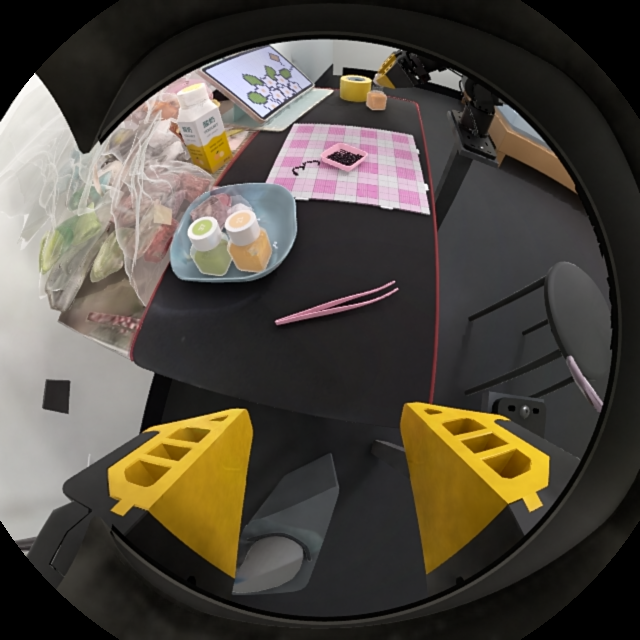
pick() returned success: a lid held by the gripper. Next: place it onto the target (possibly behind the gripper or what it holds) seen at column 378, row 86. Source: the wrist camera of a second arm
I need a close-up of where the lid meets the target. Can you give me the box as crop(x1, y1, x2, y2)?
crop(330, 30, 430, 130)
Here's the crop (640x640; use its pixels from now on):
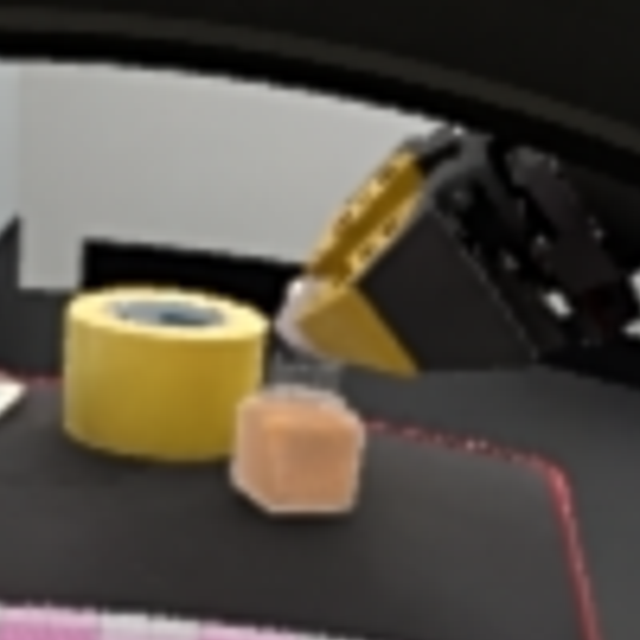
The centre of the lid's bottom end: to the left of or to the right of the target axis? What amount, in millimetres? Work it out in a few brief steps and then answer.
Bottom at (319, 341), target at (307, 360)
Gap along the axis ≈ 6.5 mm
Pushed straight on, it lands at (317, 358)
Its miss has a component of 9.5 px to the right
Scale that way ≈ 3.21 px/mm
Offset = 9.5 / 3.21 = 3.0 mm
Answer: right, 3.0 mm
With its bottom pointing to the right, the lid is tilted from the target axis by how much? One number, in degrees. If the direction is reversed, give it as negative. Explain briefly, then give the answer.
Bottom at (319, 341)
10 mm back along its center line: (329, 317)
If it were straight, that would be at (322, 314)
The difference has a component of 7.3 px to the right
At about 3.26 px/mm, that's 7.3 / 3.26 = 2.2 mm
Its top leans asin(2.2 / 10) = 13° that way, so its bottom points to the left
Answer: -13
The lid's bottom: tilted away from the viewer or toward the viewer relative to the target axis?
away
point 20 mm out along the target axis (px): (313, 306)
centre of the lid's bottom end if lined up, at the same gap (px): (309, 343)
